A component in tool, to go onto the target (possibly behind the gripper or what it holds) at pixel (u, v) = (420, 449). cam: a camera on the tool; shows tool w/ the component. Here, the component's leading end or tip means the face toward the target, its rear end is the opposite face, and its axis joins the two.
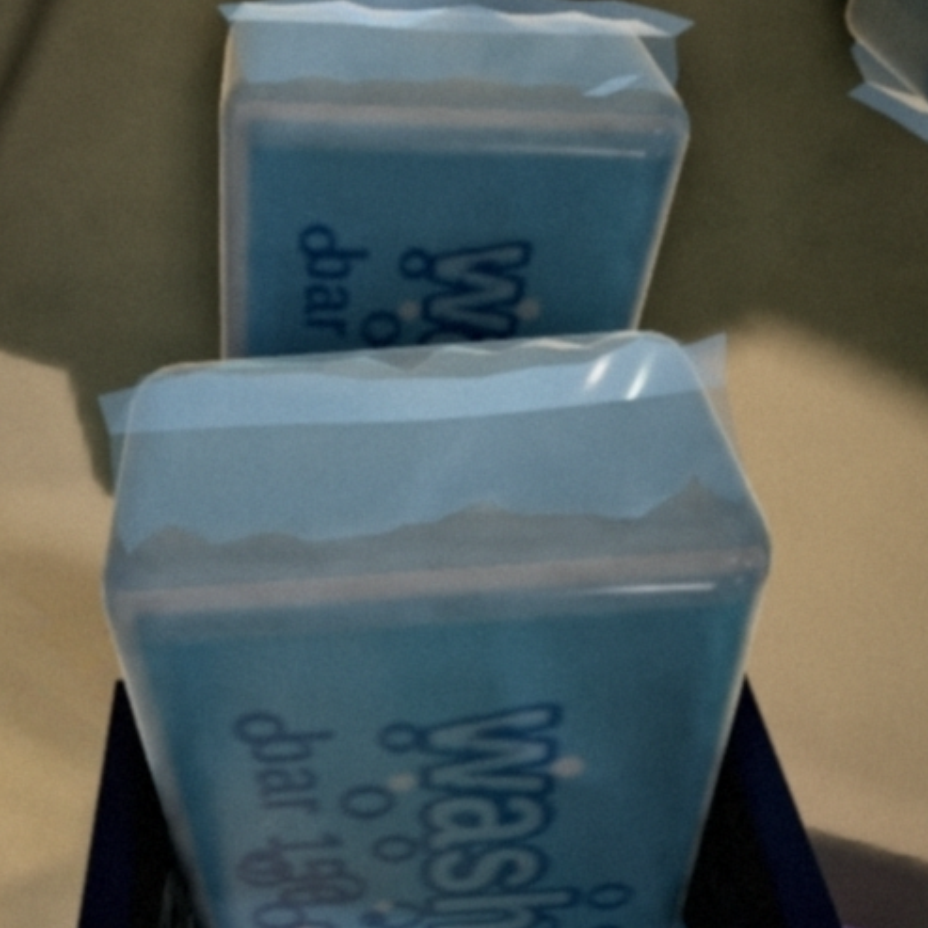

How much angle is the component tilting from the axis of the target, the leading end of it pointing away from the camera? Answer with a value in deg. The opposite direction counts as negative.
0

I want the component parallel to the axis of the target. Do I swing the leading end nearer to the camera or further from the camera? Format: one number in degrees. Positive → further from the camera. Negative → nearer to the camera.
0

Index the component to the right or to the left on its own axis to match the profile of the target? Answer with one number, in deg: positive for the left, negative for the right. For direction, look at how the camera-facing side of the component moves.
-7

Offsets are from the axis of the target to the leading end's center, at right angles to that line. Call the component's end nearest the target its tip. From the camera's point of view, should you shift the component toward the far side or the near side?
The near side

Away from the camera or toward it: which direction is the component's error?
Away from the camera.

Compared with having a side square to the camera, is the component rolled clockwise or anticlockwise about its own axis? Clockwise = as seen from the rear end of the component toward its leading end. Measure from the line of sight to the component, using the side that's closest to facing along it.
clockwise
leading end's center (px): x=416, y=654
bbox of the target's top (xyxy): [232, 108, 692, 672]
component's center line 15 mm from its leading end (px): x=430, y=773
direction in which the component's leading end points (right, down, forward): [-0.04, -0.59, 0.81]
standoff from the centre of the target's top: 22.9 mm
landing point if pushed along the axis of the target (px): x=399, y=510
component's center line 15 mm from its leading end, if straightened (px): x=430, y=773
